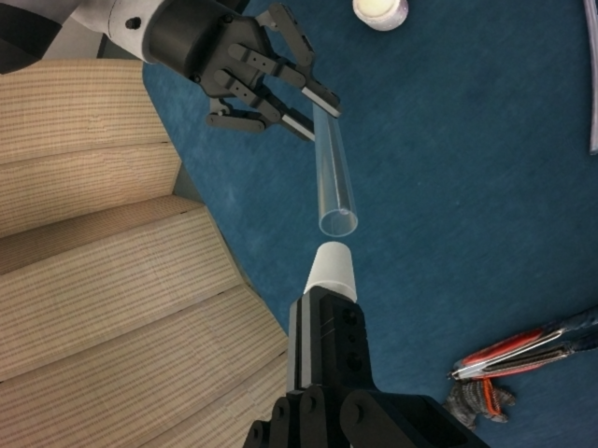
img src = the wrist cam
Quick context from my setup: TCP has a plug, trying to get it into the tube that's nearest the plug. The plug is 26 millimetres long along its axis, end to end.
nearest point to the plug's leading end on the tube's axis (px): (342, 264)
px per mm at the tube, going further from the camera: 1.3
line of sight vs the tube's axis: 45°
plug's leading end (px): (334, 253)
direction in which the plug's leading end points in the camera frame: [0.15, -0.62, 0.77]

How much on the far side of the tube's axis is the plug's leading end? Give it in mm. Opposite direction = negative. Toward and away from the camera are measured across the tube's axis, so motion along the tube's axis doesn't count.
-9.1

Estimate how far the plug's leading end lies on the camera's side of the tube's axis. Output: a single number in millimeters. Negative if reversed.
9.1

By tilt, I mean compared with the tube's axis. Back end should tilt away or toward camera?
away

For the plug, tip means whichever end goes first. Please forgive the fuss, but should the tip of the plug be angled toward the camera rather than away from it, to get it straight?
Yes

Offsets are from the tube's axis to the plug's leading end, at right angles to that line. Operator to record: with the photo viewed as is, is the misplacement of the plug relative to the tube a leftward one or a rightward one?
Leftward

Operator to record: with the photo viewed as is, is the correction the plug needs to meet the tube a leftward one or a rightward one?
Rightward

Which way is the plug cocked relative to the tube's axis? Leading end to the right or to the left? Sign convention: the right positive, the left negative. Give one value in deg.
6

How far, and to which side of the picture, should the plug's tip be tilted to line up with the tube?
6° to the left
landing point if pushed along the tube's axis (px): (330, 212)
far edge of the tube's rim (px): (339, 235)
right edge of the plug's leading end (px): (351, 252)
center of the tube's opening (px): (338, 224)
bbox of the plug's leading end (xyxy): [317, 240, 351, 264]
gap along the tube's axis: 27.4 mm
